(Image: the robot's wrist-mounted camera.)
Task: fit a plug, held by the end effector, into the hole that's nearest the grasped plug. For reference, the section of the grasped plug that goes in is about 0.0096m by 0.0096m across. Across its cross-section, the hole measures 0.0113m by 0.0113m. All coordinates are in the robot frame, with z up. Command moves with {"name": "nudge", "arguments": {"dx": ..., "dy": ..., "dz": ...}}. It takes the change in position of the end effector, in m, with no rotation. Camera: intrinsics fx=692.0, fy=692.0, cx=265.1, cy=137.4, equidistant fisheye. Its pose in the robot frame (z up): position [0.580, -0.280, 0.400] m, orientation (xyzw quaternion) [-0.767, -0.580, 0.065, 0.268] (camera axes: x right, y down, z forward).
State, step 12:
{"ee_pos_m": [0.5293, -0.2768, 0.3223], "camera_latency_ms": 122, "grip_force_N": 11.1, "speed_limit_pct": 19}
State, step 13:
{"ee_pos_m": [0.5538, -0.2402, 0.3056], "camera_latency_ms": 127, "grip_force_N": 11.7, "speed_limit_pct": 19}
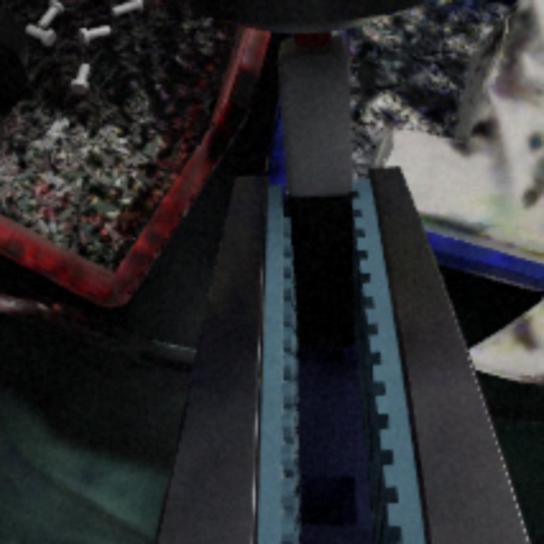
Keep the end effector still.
{"name": "nudge", "arguments": {"dx": 0.0000, "dy": 0.0000, "dz": 0.0000}}
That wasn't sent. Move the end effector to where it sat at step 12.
{"name": "nudge", "arguments": {"dx": -0.0245, "dy": -0.0366, "dz": 0.0167}}
